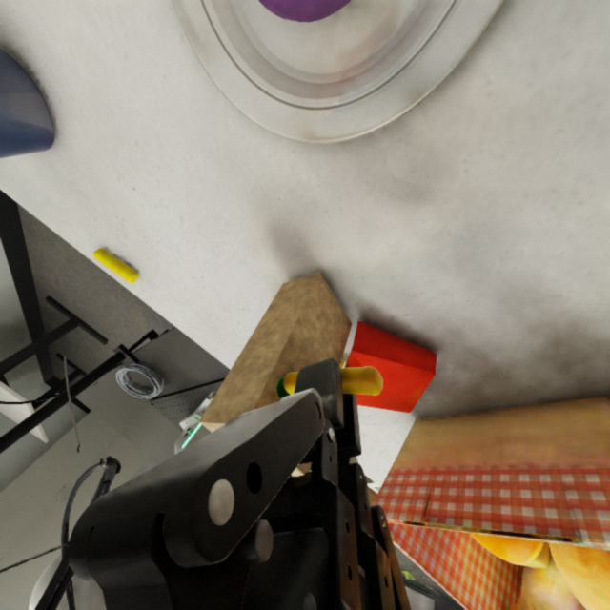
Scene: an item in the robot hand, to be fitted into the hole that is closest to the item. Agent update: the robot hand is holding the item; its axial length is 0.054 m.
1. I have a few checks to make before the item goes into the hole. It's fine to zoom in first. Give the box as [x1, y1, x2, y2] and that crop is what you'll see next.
[240, 330, 360, 450]
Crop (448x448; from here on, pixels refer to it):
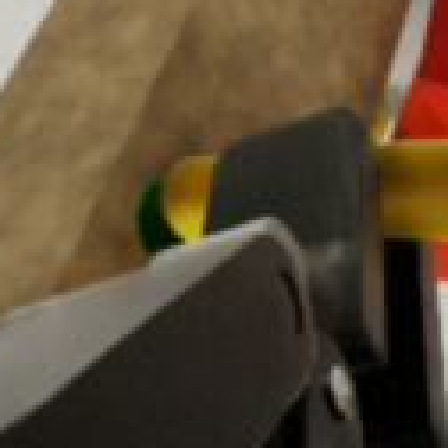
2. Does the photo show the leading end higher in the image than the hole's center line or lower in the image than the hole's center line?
Higher
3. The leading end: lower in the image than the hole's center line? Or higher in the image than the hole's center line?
Higher
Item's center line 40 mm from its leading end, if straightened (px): (417, 192)
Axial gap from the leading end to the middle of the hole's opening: 0.0009 m
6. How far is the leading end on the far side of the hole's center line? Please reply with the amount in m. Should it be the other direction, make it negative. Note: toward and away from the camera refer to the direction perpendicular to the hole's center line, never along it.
+0.0015
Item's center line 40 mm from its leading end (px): (415, 195)
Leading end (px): (181, 204)
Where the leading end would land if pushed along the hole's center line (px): (177, 204)
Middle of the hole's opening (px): (171, 227)
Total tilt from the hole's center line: 1°
